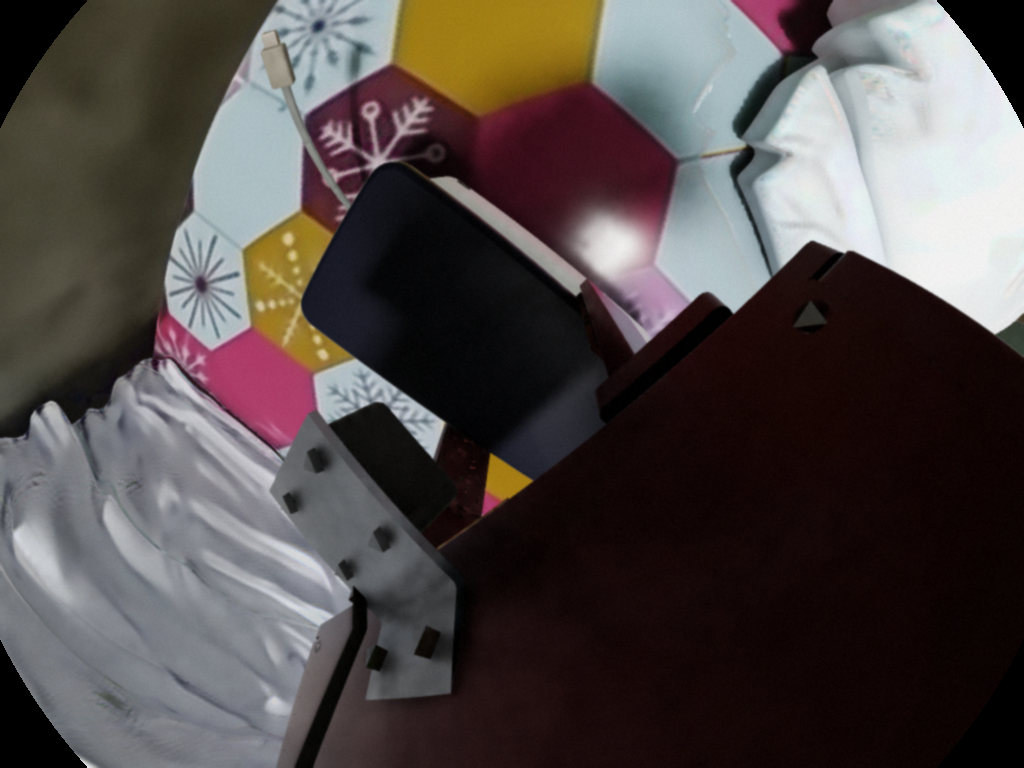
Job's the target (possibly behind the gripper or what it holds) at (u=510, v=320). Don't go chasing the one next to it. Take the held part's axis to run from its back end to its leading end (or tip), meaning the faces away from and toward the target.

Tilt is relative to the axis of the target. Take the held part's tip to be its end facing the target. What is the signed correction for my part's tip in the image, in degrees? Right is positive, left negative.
2°

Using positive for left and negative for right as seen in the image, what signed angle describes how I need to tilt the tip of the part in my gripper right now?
-2°

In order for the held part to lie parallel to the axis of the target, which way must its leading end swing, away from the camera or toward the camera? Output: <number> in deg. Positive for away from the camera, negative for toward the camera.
-1

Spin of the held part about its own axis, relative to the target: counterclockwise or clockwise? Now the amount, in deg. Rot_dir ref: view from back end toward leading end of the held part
Clockwise, 2°

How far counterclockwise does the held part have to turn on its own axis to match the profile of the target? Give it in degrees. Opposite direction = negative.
+2

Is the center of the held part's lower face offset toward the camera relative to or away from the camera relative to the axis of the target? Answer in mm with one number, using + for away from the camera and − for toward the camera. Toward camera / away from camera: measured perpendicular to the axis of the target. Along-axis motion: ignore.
-3

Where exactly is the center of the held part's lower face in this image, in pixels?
[497, 352]

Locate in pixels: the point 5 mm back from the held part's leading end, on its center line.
[496, 359]

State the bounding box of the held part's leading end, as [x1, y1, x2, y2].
[302, 151, 690, 495]

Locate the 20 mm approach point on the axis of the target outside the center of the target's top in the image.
[505, 338]

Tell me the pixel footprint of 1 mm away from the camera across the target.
2.0

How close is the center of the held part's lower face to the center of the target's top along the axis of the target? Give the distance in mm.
40 mm

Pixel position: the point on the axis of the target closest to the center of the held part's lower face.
[498, 360]

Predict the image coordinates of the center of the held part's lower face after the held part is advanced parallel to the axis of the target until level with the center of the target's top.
[509, 314]

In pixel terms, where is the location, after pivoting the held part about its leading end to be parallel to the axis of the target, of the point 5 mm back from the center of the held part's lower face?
[496, 359]
